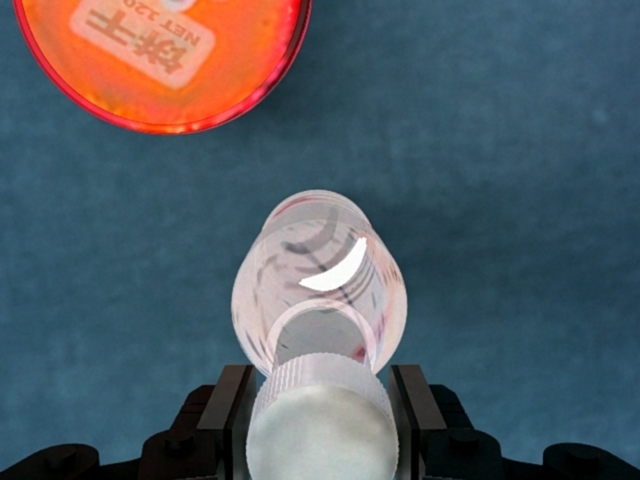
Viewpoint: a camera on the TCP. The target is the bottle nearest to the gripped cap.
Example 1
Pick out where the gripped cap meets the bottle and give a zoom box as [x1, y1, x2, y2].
[150, 160, 470, 480]
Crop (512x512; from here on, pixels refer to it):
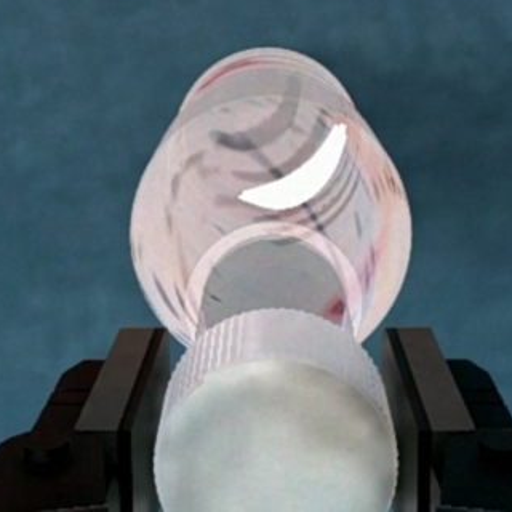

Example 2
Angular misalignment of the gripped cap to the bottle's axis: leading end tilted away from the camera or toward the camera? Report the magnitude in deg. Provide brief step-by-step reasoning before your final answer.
Leading end at (275, 413)
10 mm back along its center line: (275, 445)
If it were straight, that would be at (276, 444)
The difference has a component of 0.9 px away from the camera
At about 6.83 px/mm, that's 0.9 / 6.83 = 0.1 mm
Its rear end leans asin(0.1 / 10) = 1° that way, so its leading end points toward the camera
=> toward, 1°

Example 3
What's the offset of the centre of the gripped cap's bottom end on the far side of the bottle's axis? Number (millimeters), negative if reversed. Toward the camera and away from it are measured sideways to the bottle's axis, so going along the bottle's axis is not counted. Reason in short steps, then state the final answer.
Leading end at (275, 413), bottle at (273, 309)
Gap along the axis ≈ 34.0 mm
Pushed straight on, it lands at (273, 332)
Its miss has a component of 22.3 px away from the camera
Scale that way ≈ 5.36 px/mm
Offset = 22.3 / 5.36 = 4.2 mm
=> 4.2

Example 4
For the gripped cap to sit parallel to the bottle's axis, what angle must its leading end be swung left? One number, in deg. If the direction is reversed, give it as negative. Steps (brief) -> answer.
Leading end at (275, 413)
10 mm back along its center line: (275, 445)
If it were straight, that would be at (276, 444)
The difference has a component of 1.0 px left
At about 7.27 px/mm, that's 1.0 / 7.27 = 0.1 mm
Its rear end leans asin(0.1 / 10) = 1° that way, so its leading end points right
=> 1

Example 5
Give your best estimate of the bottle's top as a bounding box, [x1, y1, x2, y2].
[184, 223, 362, 394]

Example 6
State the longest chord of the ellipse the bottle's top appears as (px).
180 px

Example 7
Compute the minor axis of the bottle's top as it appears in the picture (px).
171 px

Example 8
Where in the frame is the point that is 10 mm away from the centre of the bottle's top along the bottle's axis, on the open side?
(274, 329)

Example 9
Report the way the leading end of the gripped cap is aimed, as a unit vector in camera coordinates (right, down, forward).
[0.00, -0.17, 0.99]
